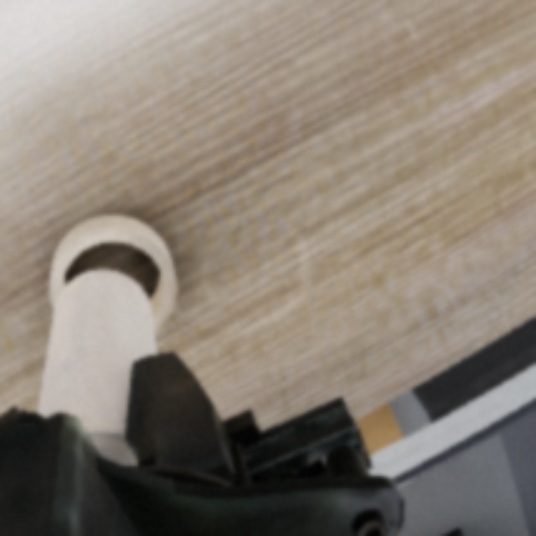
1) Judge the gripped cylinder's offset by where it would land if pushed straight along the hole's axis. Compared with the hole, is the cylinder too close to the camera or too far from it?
Too far
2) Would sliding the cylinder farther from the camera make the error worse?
Yes
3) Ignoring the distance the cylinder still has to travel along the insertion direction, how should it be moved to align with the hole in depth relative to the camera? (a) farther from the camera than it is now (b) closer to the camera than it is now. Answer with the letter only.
b
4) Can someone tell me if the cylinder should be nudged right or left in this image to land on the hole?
It should be nudged right.
